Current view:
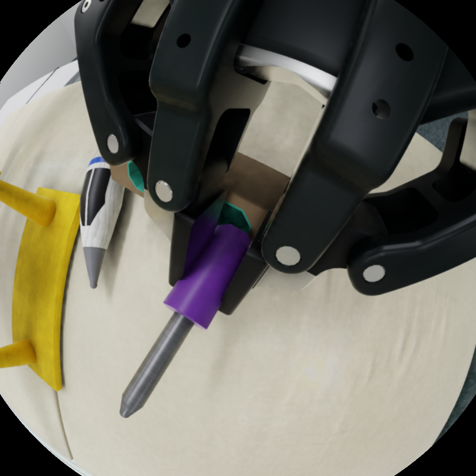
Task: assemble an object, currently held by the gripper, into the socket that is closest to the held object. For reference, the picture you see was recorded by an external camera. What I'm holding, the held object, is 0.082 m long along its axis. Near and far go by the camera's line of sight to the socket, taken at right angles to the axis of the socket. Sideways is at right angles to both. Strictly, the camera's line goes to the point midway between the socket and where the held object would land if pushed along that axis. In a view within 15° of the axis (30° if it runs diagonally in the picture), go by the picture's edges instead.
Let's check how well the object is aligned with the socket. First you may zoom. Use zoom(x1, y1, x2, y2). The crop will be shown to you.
zoom(110, 130, 320, 340)
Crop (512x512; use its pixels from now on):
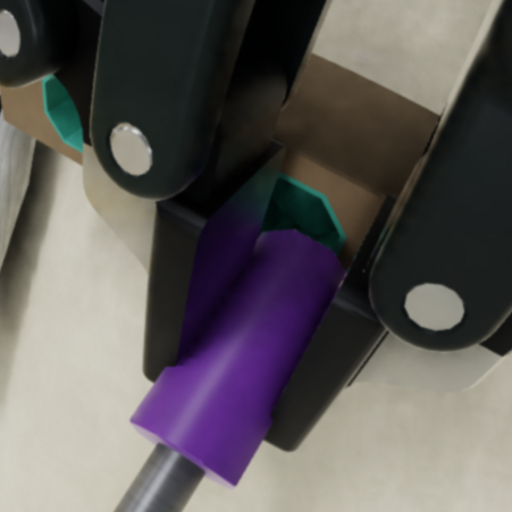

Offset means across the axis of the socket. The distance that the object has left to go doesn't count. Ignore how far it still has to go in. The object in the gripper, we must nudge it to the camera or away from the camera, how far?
To the camera, 2 mm.

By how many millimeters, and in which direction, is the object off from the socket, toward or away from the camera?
2 mm away from the camera

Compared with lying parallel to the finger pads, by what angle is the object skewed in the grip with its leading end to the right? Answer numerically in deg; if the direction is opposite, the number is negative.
1

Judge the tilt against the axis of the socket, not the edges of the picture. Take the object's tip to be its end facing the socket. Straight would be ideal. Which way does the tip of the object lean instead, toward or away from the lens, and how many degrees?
Toward the lens, 8°

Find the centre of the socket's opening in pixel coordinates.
(287, 225)

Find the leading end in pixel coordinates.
(303, 265)

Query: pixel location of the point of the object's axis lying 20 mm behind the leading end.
(243, 359)

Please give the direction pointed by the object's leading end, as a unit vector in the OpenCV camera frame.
[0.44, -0.71, 0.54]

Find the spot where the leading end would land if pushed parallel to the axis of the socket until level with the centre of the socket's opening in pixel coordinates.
(312, 251)
